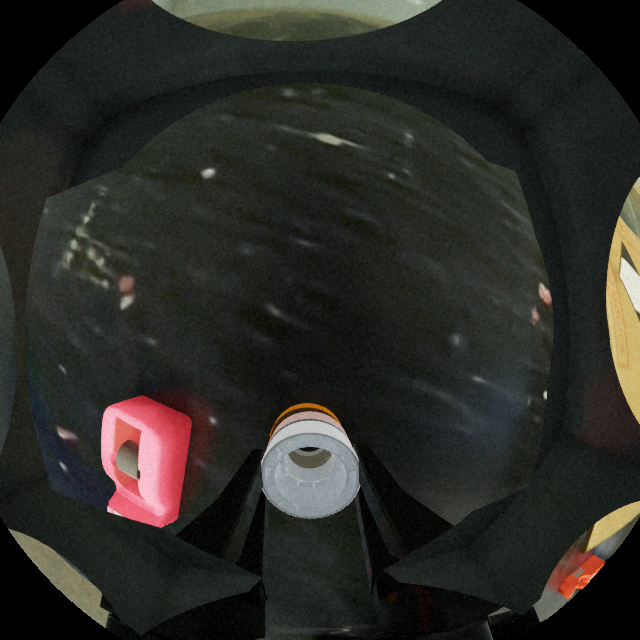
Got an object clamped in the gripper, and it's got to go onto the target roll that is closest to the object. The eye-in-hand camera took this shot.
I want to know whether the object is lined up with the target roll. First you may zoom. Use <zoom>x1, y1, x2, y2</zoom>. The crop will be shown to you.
<zoom>230, 330, 420, 520</zoom>
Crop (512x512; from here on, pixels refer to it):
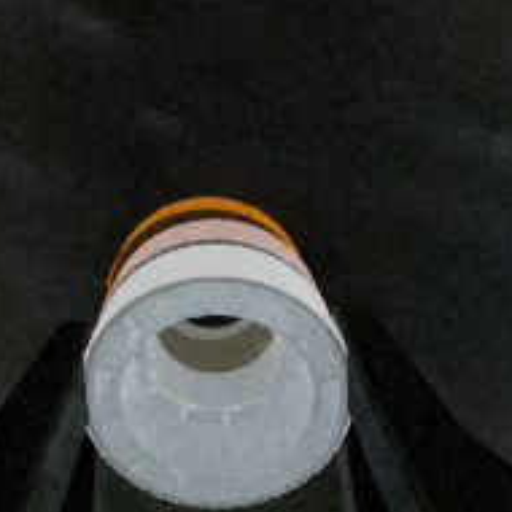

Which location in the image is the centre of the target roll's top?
(215, 349)

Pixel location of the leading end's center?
(216, 354)

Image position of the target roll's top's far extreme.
(215, 449)

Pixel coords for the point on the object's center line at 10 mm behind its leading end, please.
(216, 380)

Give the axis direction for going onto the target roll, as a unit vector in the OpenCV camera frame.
[-0.04, 0.16, 0.99]

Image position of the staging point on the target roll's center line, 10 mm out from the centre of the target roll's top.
(215, 370)

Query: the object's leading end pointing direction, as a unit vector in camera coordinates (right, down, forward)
[-0.04, 0.16, 0.99]

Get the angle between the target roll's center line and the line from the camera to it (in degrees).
22°

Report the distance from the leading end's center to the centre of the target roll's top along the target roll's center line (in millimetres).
20 mm

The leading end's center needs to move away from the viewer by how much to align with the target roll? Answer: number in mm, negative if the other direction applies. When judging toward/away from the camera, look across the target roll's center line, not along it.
7

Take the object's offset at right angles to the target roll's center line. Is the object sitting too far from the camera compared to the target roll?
No
